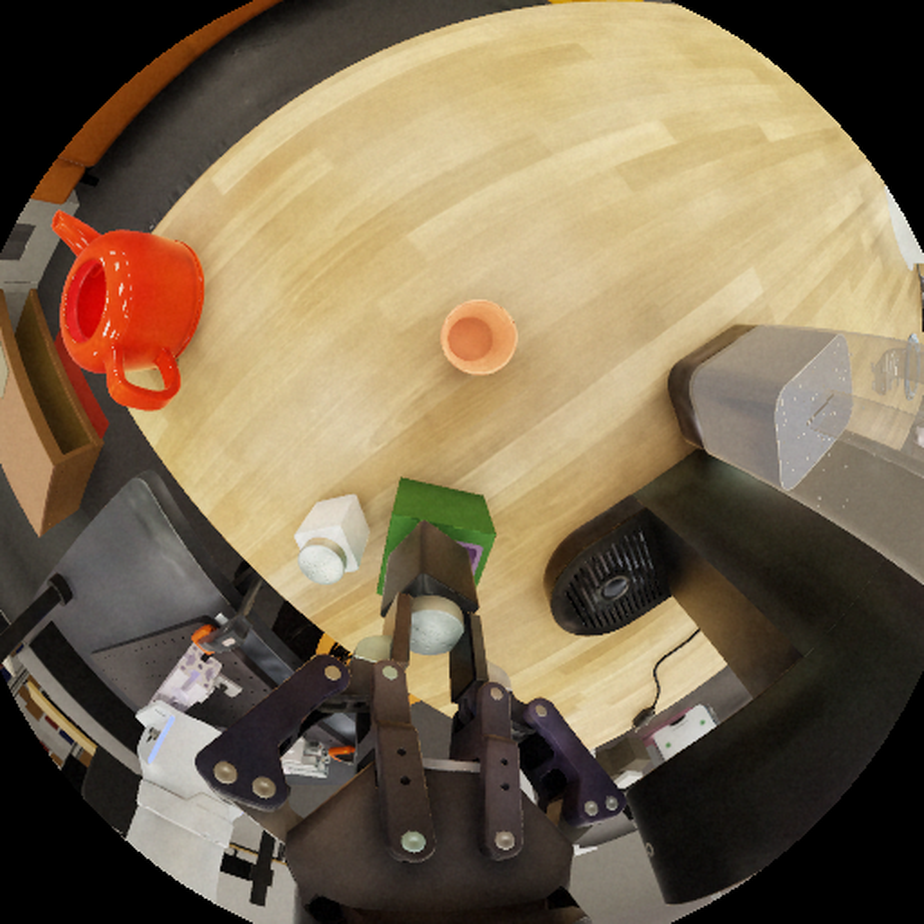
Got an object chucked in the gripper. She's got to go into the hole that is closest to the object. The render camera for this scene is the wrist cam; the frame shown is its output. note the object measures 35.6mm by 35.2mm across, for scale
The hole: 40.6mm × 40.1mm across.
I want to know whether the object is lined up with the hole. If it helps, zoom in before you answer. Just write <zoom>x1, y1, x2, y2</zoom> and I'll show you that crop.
<zoom>280, 400, 550, 670</zoom>
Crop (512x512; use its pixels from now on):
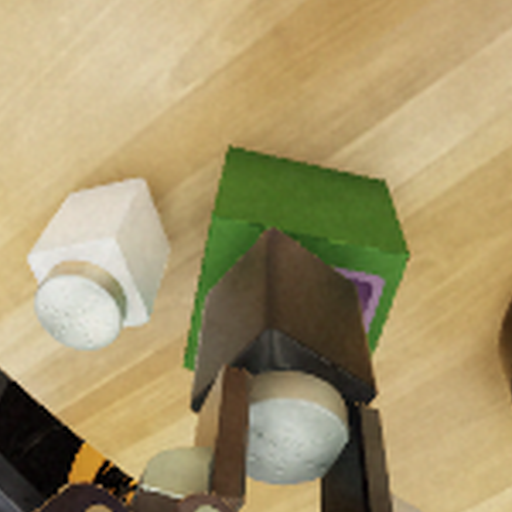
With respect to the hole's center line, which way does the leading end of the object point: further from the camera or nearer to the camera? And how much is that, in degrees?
0°
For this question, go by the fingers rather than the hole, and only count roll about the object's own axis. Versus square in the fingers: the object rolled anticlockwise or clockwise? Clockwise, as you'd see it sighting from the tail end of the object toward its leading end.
Clockwise
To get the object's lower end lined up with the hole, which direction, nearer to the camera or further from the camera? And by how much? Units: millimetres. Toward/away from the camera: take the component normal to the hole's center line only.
Further, 15 mm
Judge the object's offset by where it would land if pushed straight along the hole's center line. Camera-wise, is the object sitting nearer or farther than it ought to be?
nearer
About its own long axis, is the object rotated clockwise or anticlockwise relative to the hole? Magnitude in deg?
Clockwise, 26°
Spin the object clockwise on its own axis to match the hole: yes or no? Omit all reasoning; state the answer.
No
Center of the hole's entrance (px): (299, 321)
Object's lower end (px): (280, 291)
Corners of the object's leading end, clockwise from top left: (271, 221), (360, 284), (289, 353), (201, 297)
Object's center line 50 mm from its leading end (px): (283, 402)
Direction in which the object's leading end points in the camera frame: [-0.09, -0.33, 0.94]
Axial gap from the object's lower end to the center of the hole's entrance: 5 mm
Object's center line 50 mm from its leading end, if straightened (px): (279, 401)
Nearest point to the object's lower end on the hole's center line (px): (300, 330)
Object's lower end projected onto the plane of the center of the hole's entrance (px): (280, 283)
